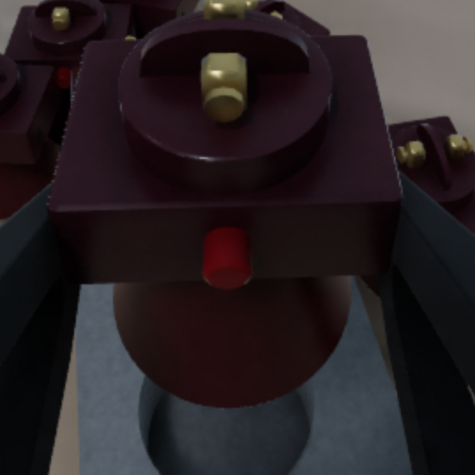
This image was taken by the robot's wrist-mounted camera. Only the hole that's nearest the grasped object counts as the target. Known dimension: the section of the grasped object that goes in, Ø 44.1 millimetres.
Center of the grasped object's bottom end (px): (232, 282)
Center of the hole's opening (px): (226, 398)
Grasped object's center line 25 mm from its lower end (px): (229, 200)
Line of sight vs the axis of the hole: 22.1 deg
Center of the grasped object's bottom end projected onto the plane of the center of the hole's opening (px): (239, 439)
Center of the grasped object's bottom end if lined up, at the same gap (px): (215, 237)

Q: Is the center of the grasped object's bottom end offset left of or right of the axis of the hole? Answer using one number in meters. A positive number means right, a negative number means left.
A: +0.003

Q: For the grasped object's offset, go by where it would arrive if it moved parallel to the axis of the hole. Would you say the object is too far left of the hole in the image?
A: No

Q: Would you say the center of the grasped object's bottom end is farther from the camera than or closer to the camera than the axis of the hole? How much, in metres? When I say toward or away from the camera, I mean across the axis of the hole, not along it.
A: 0.010 m closer

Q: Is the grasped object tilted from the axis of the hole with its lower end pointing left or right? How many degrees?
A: 0.3 deg left

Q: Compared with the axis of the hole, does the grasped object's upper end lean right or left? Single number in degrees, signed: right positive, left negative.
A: +0.3
